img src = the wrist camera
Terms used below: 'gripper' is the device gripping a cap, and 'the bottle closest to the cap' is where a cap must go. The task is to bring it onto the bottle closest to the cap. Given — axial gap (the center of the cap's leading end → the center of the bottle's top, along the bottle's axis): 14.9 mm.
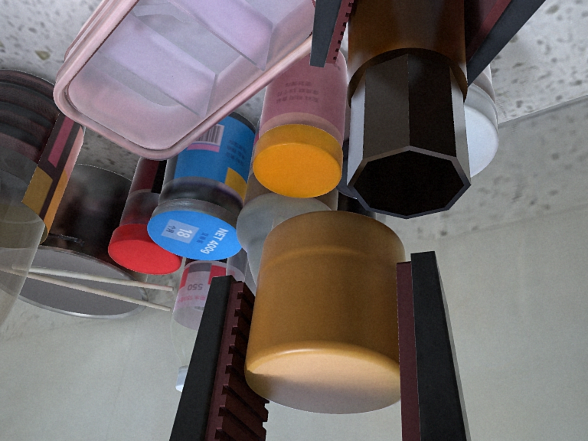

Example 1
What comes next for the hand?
Swing the cap's rear end 5° away from the camera, pivoting on its leading end. Move the cap 16.8 mm right and 6.7 mm toward the camera. Then slide it straight on.

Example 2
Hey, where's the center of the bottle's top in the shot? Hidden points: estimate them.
[407, 186]

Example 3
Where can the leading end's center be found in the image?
[333, 253]

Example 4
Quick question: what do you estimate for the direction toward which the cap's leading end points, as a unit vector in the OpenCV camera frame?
[0.08, -0.79, 0.61]

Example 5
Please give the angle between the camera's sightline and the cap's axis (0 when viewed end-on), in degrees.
55°

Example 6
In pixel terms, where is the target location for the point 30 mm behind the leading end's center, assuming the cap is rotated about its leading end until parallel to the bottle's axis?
[324, 381]

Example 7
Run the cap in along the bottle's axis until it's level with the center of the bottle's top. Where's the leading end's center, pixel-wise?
[336, 201]
